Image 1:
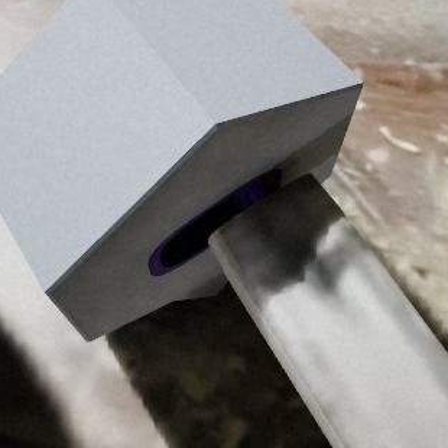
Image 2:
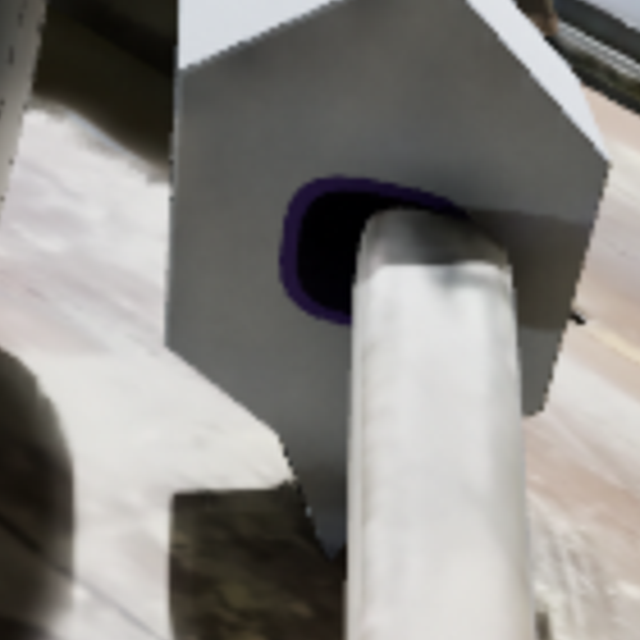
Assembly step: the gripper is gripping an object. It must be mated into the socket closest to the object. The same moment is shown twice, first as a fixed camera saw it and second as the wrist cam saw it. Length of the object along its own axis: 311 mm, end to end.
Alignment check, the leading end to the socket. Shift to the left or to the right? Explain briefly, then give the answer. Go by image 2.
Leading end at (431, 261), socket at (379, 259)
Gap along the axis ≈ 2.3 mm
Pushed straight in, it lands at (430, 255)
Its miss has a component of 50.8 px to the right
Scale that way ≈ 5.9 px/mm
Offset = 50.8 / 5.9 = 8.6 mm
Answer: left
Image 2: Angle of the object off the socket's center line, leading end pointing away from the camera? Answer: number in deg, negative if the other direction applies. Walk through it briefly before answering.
Leading end at (431, 261)
50 mm back along its center line: (439, 458)
If it were straight, that would be at (463, 413)
The difference has a component of 40.4 px further from the camera
At about 6.52 px/mm, that's 40.4 / 6.52 = 6.2 mm
Its tail end leans asin(6.2 / 50) = 7° that way, so its leading end points nearer to the camera
Answer: -7
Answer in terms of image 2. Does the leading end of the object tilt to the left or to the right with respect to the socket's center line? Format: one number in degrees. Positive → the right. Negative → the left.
+5
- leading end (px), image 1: (257, 205)
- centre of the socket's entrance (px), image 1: (217, 223)
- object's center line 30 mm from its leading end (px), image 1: (349, 338)
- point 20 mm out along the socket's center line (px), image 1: (279, 304)
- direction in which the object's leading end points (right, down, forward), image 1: [-0.52, -0.78, 0.35]
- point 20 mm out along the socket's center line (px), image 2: (388, 315)
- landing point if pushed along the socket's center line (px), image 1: (250, 197)
